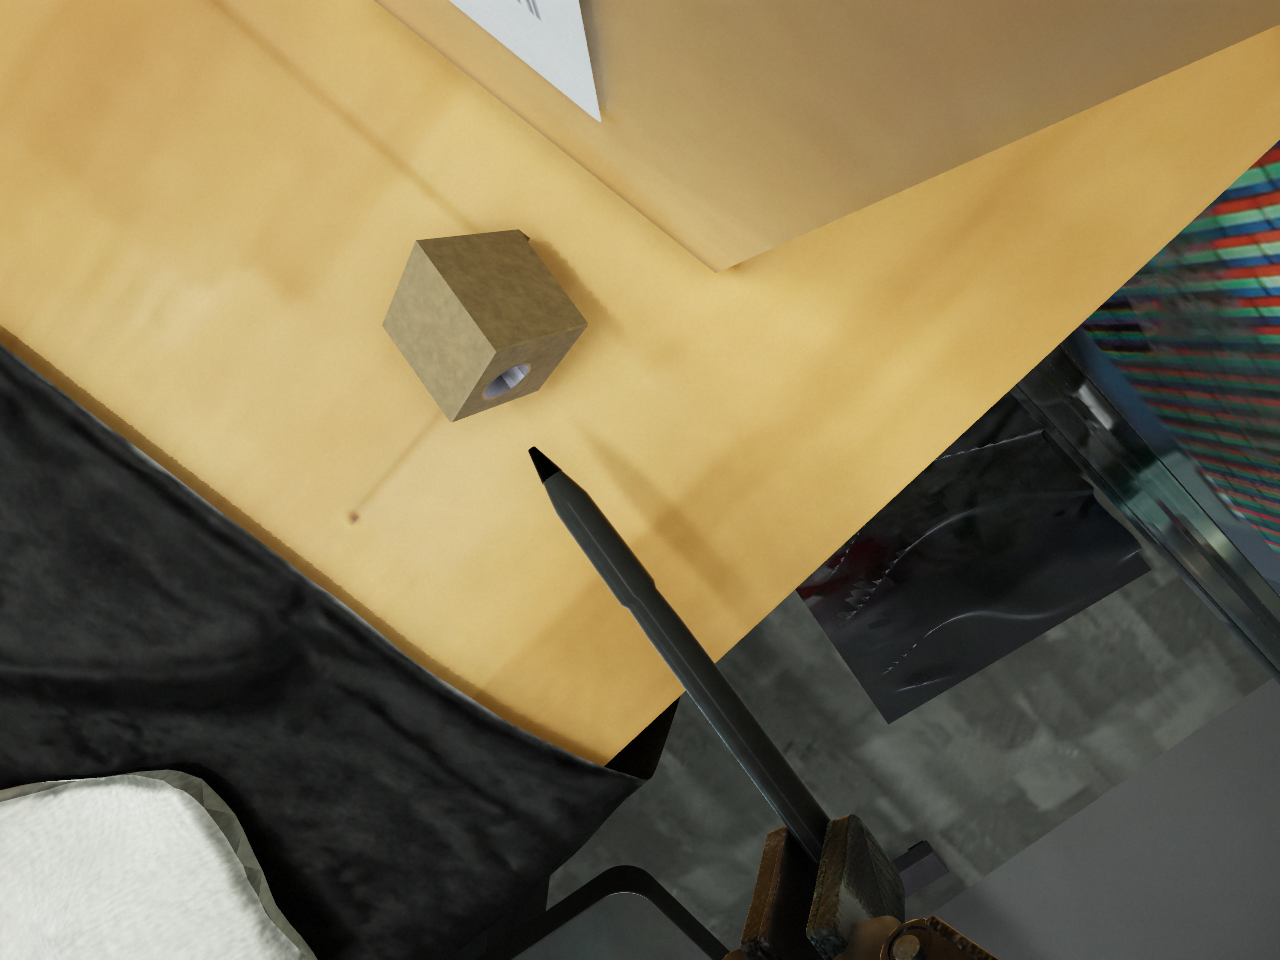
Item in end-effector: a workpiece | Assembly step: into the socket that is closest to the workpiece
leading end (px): x=531, y=448
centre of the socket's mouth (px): x=506, y=381
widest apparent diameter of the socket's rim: 52 px
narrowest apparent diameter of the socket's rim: 17 px
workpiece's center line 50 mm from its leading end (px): x=642, y=599
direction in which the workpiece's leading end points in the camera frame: [-0.60, -0.80, 0.07]
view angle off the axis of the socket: 71 degrees
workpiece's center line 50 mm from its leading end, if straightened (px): x=640, y=601
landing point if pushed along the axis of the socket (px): x=492, y=394
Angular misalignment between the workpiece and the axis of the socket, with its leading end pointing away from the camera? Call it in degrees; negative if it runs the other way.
0
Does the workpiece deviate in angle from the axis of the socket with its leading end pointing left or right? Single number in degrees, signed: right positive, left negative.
-1
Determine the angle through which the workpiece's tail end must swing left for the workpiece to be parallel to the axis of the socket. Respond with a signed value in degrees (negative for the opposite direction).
1
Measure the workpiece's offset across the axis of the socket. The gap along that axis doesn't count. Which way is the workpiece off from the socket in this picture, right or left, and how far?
Left, 5.1 mm
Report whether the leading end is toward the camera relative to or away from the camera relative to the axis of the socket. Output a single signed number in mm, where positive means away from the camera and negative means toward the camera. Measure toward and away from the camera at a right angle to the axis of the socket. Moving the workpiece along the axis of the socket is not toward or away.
2.6
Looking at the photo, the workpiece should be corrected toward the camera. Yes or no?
Yes
